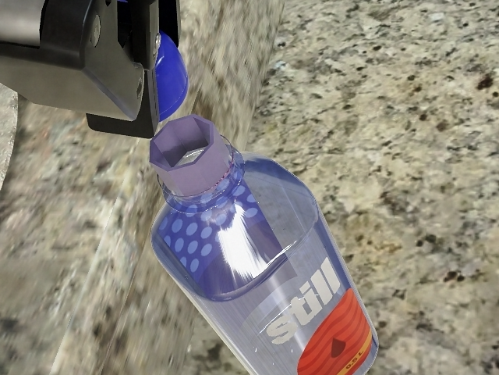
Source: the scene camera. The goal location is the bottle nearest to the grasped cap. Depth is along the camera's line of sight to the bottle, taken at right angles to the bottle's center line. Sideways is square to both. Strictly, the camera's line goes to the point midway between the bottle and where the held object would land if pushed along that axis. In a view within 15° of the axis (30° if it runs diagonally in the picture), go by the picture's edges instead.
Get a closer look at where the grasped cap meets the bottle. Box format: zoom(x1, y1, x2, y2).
zoom(70, 10, 260, 200)
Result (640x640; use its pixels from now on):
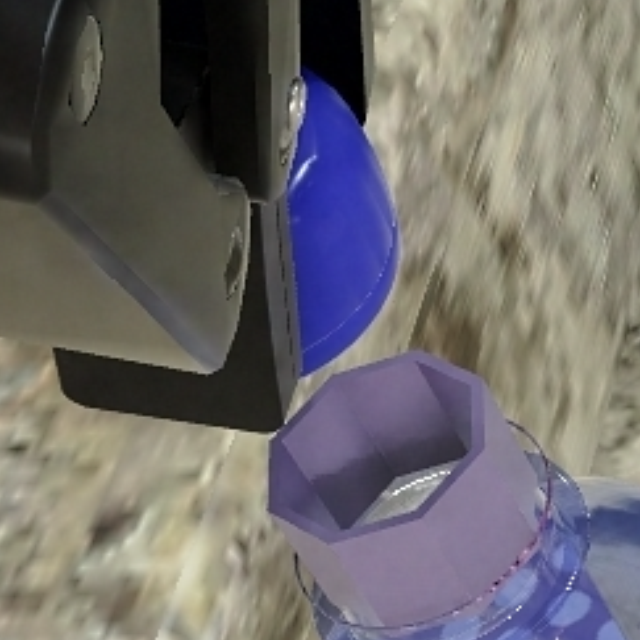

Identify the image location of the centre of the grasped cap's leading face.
(255, 277)

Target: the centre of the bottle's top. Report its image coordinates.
(375, 443)

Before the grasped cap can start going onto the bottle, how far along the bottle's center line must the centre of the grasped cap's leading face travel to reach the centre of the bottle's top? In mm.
21.2 mm

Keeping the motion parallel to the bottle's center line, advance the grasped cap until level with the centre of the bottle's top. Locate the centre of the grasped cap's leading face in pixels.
(340, 412)

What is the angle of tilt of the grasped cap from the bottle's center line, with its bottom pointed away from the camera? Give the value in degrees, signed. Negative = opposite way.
11

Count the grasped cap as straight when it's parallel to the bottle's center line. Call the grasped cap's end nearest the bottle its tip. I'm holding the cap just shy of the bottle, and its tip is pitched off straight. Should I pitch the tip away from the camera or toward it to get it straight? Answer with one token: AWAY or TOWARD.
TOWARD

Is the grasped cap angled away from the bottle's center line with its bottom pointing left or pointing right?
Left

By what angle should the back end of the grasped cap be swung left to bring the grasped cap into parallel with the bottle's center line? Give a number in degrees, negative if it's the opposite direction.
4

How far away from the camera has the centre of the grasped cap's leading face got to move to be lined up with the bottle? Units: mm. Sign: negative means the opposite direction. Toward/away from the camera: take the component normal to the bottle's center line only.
-7.2

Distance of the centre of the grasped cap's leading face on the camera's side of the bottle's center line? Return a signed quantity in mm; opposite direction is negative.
-7.2

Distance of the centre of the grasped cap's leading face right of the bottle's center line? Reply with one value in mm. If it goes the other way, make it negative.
-1.3

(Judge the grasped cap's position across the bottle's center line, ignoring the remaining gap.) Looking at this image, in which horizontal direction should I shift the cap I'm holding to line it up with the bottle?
To the right.
